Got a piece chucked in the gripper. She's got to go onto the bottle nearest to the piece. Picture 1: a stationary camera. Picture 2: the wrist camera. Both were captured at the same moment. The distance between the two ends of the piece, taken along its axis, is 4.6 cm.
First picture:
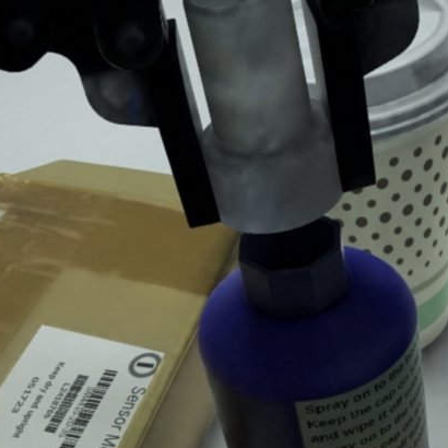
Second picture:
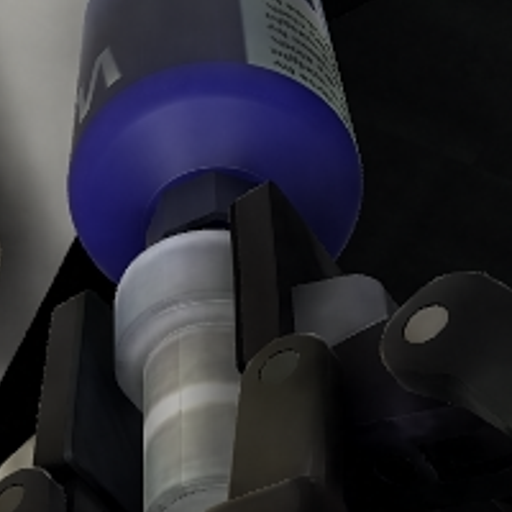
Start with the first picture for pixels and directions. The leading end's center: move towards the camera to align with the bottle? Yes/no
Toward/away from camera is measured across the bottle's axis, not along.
yes
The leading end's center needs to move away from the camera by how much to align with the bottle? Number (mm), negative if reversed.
-3
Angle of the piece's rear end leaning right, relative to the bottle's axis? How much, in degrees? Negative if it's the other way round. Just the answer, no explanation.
-1
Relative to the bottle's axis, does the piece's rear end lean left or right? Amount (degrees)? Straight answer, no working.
left, 1°
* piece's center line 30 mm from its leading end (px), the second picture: [217, 447]
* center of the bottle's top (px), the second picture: [219, 273]
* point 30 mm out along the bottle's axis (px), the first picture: [265, 119]
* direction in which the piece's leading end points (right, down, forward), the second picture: [0.01, -0.61, 0.79]
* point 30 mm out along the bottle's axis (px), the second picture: [227, 399]
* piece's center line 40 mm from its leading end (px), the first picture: [239, 14]
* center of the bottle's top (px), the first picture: [289, 241]
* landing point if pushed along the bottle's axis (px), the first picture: [286, 234]
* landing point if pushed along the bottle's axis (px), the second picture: [208, 262]
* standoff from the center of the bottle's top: 11 mm
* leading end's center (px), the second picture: [210, 305]
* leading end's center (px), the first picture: [277, 192]
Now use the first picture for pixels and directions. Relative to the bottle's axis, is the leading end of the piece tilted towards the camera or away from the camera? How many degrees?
away, 1°
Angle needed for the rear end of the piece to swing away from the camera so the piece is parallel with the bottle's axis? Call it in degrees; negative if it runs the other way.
1
